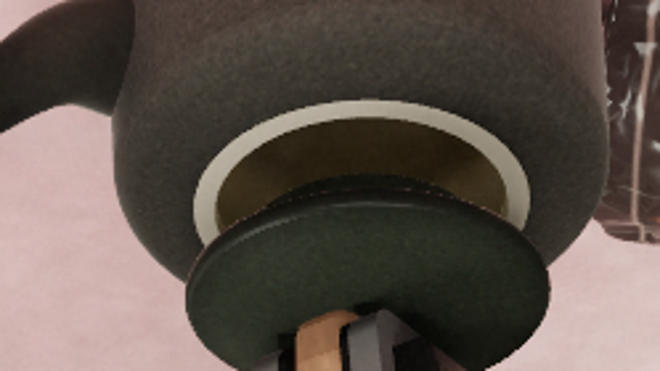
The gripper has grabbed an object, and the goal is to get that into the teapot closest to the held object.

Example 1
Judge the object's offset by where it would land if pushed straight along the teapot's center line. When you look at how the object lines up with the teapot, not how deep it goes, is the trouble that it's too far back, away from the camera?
Yes

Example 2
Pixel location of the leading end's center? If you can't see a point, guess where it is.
(363, 250)

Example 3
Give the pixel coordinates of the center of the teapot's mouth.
(360, 219)

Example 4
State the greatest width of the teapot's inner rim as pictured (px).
294

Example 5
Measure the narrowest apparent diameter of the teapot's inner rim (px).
180

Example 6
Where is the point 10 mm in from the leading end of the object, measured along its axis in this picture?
(366, 298)

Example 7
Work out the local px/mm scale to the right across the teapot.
5.7

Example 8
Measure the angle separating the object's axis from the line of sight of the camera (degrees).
54

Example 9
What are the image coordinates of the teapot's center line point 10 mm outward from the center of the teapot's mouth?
(363, 267)

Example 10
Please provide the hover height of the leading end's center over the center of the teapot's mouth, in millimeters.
3.6

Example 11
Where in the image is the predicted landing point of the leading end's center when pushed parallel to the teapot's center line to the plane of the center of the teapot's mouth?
(362, 233)

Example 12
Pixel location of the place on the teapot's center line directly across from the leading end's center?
(361, 236)

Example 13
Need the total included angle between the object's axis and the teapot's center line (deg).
0
